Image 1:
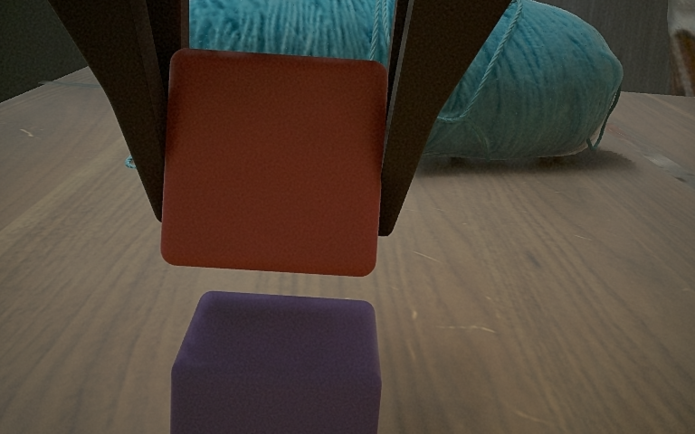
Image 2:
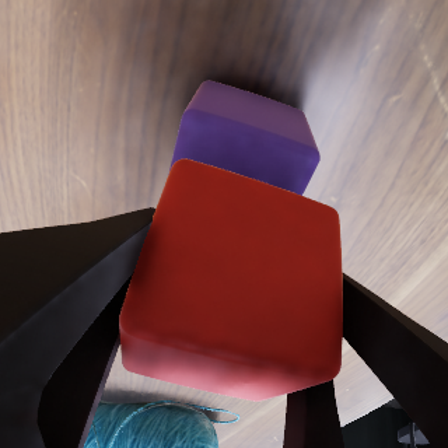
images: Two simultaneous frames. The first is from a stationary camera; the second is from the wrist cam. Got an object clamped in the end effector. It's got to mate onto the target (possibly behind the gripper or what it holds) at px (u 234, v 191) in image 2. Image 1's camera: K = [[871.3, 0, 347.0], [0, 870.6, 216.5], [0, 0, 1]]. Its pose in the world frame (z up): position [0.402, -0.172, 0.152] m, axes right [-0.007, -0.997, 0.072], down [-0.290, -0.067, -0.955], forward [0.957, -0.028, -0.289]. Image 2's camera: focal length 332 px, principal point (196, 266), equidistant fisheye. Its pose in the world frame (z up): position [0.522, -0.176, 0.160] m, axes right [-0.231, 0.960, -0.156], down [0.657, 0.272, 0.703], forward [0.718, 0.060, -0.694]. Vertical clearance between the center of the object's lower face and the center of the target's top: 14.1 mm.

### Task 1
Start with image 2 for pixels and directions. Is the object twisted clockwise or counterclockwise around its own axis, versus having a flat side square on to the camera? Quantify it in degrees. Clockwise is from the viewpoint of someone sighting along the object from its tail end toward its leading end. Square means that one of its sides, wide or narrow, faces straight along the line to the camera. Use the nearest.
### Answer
12° clockwise
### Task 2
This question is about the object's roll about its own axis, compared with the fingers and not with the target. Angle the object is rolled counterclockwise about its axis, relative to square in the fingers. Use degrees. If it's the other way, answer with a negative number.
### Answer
0
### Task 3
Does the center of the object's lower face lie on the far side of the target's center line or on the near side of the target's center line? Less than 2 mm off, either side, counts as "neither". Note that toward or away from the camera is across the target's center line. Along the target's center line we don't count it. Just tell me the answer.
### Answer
far side
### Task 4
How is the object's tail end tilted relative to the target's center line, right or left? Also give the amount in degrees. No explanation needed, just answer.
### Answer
3° left
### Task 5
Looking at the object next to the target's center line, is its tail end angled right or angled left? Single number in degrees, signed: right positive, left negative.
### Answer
-3
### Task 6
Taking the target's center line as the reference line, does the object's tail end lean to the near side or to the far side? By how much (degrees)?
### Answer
14° to the far side
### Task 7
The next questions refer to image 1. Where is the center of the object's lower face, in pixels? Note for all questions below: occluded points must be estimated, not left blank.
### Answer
(274, 262)
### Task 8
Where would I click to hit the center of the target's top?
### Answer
(283, 327)
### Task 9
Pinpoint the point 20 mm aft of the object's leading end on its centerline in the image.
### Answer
(279, 168)
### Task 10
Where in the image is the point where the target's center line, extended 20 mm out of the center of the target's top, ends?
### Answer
(288, 239)
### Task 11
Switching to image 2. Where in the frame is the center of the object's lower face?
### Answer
(238, 227)
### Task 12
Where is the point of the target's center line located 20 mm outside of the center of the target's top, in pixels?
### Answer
(228, 232)
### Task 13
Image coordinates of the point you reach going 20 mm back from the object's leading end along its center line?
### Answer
(226, 291)
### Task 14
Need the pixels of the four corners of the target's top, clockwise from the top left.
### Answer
(184, 112), (322, 157), (271, 255), (159, 222)
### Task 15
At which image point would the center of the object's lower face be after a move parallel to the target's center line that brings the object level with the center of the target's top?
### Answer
(240, 199)
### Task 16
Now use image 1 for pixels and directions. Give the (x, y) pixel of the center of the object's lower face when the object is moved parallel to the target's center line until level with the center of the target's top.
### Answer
(271, 322)
